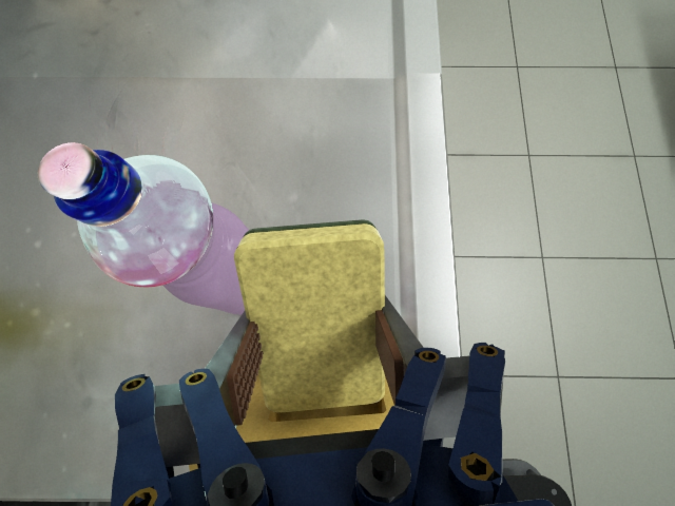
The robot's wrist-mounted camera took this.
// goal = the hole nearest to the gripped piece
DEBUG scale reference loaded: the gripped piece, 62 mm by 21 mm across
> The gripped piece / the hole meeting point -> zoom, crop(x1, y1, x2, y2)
crop(120, 110, 490, 480)
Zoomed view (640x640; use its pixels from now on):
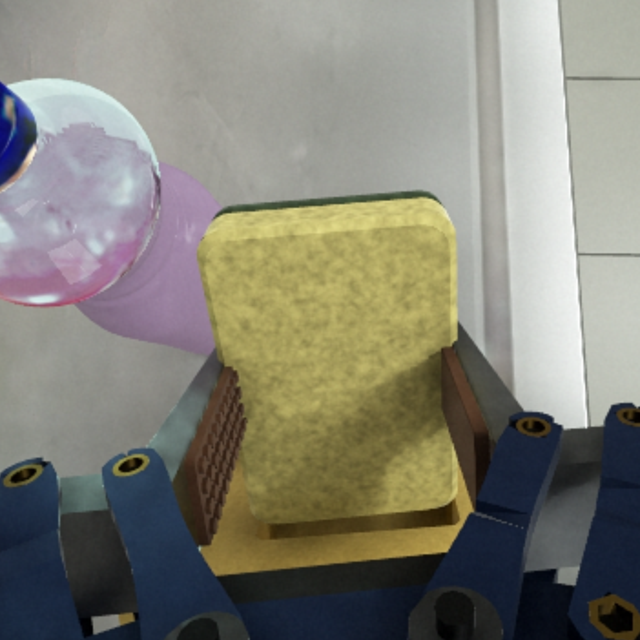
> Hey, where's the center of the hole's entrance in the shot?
(358, 508)
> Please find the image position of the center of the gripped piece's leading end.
(355, 493)
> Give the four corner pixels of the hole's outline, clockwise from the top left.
(266, 494), (450, 480), (461, 524), (254, 540)
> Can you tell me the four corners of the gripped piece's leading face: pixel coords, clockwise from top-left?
(269, 477), (439, 461), (450, 510), (262, 529)
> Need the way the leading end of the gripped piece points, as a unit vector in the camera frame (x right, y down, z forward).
[0.06, 0.91, 0.41]
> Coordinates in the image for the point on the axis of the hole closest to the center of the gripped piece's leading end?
(356, 488)
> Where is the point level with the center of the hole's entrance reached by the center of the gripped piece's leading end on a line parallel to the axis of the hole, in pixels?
(357, 513)
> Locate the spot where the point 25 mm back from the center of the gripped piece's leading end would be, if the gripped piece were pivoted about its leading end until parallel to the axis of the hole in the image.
(349, 421)
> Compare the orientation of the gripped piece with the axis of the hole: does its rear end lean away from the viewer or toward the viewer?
Toward
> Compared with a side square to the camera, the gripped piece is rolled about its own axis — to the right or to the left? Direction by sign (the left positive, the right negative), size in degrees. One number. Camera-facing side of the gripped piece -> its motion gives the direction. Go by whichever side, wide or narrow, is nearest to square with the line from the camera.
3
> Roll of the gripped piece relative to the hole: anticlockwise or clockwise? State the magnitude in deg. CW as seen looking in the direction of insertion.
1° anticlockwise
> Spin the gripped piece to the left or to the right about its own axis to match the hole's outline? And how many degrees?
1° left
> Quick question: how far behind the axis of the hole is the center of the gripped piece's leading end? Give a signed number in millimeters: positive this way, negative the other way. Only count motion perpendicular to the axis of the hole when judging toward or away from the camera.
-2.2
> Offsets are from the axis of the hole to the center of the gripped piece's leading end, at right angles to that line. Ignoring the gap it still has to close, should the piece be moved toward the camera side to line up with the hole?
No
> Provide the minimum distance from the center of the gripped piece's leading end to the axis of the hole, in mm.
2.2
